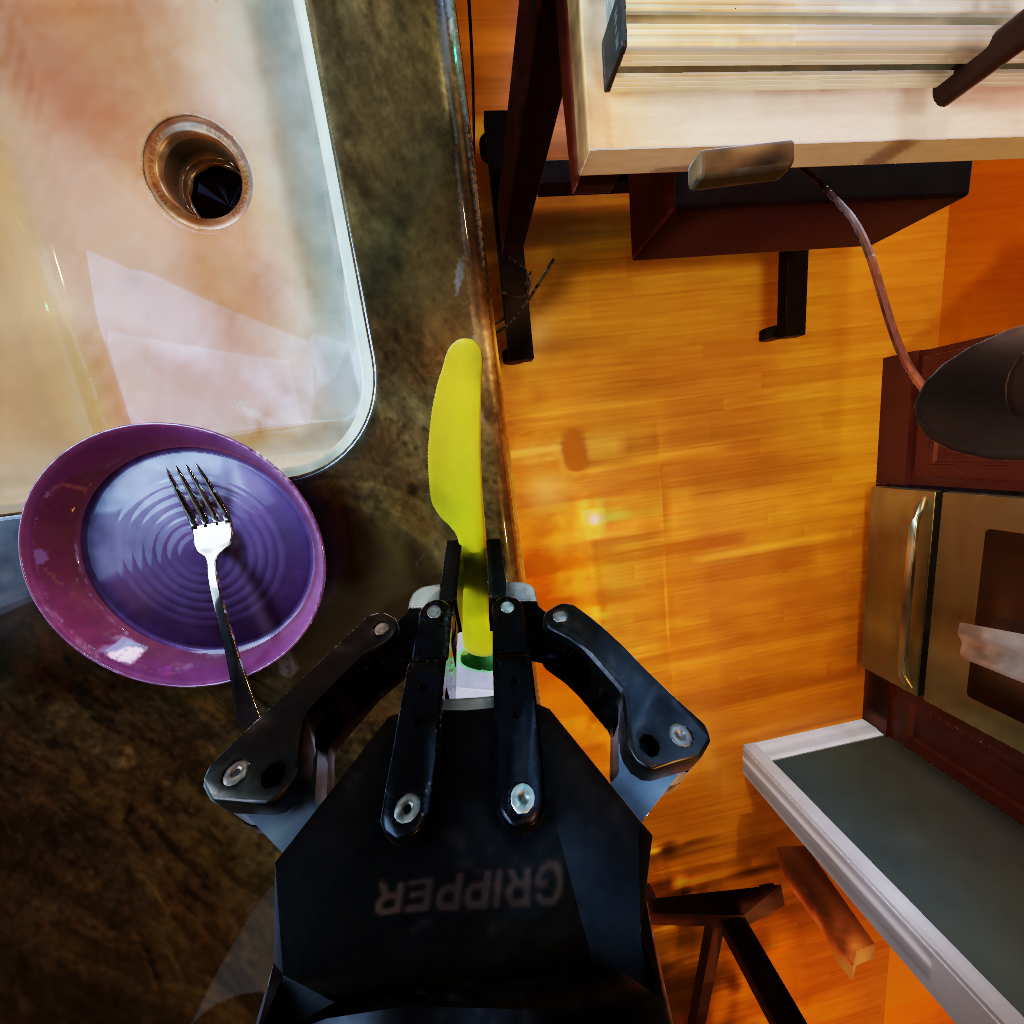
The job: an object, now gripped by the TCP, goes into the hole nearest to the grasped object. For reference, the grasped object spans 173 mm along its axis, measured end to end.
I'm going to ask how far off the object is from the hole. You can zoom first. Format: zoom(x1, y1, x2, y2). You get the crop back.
zoom(400, 560, 560, 720)
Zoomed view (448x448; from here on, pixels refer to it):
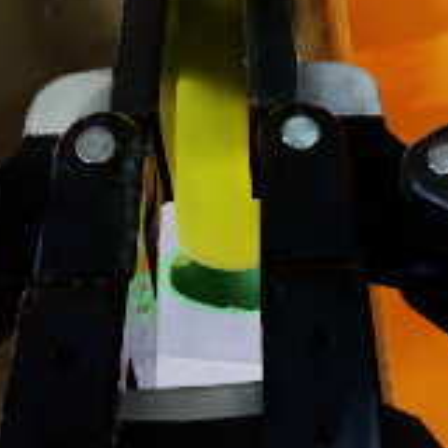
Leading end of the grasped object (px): [232, 263]
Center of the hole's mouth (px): [233, 278]
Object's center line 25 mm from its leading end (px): [226, 189]
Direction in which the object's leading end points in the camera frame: [0.00, 0.83, 0.56]
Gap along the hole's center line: 10.6 mm
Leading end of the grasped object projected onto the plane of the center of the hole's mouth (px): [229, 291]
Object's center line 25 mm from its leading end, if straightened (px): [243, 192]
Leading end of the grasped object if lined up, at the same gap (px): [237, 250]

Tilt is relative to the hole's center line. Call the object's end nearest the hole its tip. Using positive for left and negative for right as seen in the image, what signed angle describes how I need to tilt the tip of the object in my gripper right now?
7.7°

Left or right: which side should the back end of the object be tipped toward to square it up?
Right

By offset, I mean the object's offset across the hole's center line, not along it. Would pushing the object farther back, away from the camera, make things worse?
No

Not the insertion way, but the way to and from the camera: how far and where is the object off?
3.4 mm too close to the camera

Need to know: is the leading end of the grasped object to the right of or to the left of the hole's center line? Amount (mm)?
0.6 mm left

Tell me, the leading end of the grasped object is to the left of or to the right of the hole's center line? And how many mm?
0.6 mm left
